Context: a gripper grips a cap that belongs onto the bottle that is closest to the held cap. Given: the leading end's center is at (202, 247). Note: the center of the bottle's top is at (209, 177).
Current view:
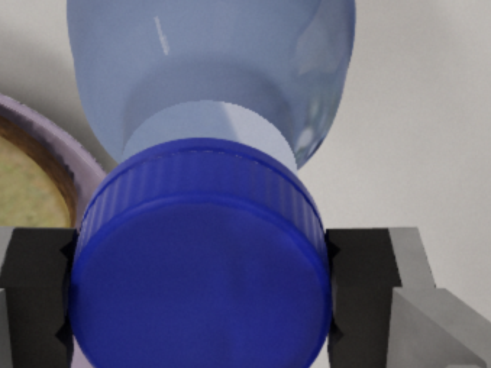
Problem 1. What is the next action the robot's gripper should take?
Tilt the cap's rear end 6 deg away from the camera, pivoting on its leading end. Move the cap 1 mm right and 7 mm away from the camera. Then push it straight on.
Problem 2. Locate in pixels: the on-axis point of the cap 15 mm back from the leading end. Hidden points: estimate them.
(199, 300)
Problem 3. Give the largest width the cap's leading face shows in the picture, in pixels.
245 px
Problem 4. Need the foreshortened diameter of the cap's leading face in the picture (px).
213 px
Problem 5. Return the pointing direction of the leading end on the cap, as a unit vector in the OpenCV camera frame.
[0.00, -0.32, 0.95]
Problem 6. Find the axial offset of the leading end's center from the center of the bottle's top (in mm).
30 mm
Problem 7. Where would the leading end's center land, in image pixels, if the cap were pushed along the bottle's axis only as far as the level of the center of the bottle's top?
(204, 147)
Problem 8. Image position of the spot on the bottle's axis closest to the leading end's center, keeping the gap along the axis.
(209, 279)
